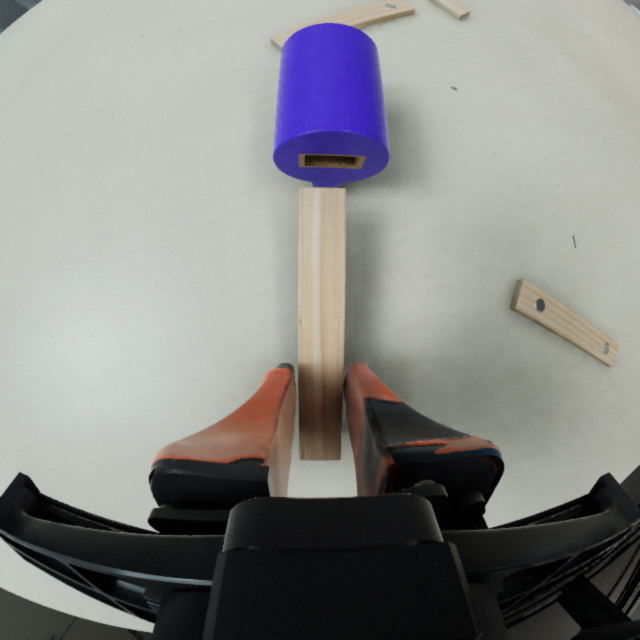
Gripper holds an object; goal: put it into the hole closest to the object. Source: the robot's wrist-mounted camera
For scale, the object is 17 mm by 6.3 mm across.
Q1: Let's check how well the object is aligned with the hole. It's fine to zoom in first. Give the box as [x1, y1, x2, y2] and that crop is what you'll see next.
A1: [170, 120, 420, 370]
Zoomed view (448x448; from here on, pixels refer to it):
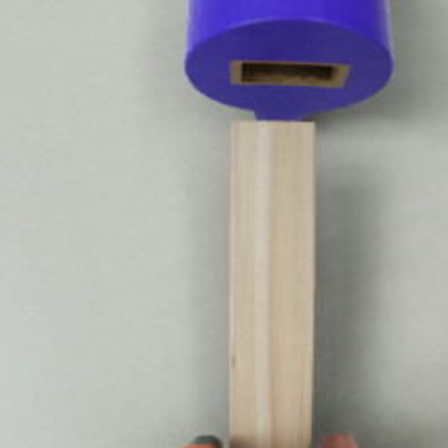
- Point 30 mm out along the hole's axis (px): (290, 213)
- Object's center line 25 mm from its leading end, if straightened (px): (273, 239)
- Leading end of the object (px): (273, 124)
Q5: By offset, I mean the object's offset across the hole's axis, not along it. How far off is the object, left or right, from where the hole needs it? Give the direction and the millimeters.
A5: 3 mm left
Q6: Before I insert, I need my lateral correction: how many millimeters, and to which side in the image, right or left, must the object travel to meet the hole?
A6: 3 mm, right
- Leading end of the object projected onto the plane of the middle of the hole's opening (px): (273, 86)
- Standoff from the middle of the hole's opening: 9 mm
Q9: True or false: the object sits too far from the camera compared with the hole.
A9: True
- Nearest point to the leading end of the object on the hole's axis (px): (289, 113)
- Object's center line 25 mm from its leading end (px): (272, 240)
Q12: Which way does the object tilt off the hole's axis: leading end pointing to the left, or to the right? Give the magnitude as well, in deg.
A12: 1° right
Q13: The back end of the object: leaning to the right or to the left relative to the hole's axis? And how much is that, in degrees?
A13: 1° left
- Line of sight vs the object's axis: 73°
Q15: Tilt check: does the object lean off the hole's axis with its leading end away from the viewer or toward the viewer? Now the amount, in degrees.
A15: 6° toward
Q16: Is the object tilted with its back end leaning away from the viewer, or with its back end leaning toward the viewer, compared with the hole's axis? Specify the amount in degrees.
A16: 6° away
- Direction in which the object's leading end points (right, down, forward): [0.01, -0.99, -0.12]
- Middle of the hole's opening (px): (289, 74)
